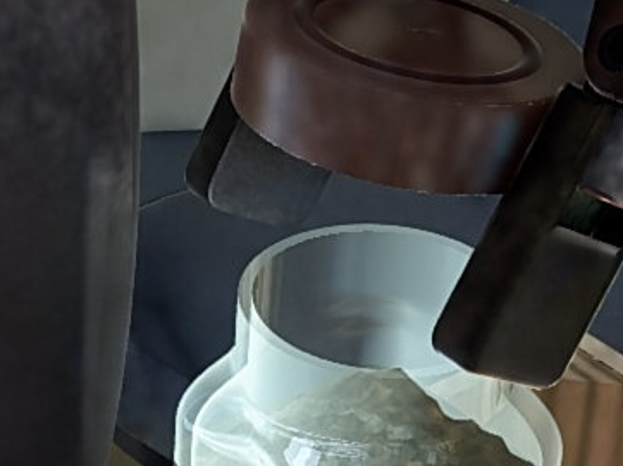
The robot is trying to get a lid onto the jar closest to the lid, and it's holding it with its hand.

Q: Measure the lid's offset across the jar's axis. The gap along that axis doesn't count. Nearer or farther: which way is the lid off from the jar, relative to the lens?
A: Nearer

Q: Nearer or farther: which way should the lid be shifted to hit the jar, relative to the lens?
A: Farther

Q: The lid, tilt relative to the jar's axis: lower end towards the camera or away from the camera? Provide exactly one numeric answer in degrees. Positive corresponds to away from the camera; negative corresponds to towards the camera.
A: -8

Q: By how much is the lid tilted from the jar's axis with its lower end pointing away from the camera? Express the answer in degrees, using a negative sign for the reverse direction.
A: -8

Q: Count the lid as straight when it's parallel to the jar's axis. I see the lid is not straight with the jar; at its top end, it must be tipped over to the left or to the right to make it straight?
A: It must be tipped to the left.

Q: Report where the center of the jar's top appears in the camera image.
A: (379, 298)

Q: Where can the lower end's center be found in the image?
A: (398, 121)

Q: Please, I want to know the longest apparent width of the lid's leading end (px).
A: 345

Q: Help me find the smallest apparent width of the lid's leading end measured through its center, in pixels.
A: 127

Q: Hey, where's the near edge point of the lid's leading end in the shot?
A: (395, 189)

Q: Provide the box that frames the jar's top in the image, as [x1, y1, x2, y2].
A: [237, 224, 523, 378]

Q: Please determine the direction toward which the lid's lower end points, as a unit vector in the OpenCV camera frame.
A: [-0.14, 0.87, 0.48]

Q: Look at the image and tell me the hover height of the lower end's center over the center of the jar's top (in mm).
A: 30.8

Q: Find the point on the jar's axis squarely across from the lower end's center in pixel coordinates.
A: (397, 100)

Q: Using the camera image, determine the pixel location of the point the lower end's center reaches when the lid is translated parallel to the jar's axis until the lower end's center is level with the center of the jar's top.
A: (381, 321)
